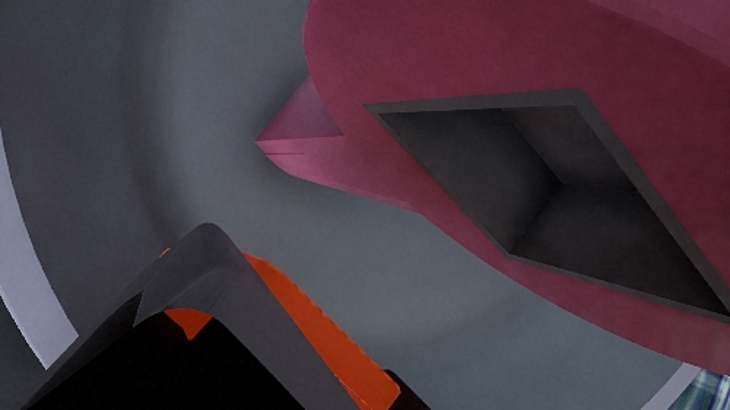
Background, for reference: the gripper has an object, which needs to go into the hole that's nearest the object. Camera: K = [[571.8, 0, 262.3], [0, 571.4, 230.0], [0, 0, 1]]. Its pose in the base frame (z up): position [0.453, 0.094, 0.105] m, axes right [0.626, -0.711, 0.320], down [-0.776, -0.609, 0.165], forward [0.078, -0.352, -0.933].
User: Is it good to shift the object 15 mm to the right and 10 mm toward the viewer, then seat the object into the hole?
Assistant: No. Tilt the object's back end 7 degrees away from the viewer, pivoting on its leading end. Then make that move, and guide it straight in.

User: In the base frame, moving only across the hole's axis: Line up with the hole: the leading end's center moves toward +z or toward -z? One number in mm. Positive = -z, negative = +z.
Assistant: -16

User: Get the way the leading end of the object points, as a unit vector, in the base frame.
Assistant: [0.99, -0.07, -0.09]

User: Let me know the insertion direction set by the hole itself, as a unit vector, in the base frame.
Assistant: [1.00, 0.00, 0.00]

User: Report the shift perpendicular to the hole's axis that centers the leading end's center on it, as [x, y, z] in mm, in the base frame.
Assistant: [0.0, -7.0, 16.4]

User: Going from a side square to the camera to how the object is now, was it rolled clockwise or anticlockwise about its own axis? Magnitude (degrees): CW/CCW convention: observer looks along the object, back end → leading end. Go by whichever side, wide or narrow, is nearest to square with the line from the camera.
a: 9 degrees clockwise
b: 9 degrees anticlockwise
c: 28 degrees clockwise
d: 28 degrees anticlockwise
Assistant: c

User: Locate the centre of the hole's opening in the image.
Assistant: [531, 201]

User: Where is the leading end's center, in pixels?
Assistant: [297, 308]

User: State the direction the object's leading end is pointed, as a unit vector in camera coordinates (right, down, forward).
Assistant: [0.64, -0.74, 0.19]

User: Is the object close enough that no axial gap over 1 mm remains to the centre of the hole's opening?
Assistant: no

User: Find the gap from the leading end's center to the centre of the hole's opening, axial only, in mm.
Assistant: 27 mm

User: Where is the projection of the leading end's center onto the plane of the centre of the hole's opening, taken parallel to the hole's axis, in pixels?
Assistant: [417, 157]

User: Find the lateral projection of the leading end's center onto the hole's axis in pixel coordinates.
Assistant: [392, 384]
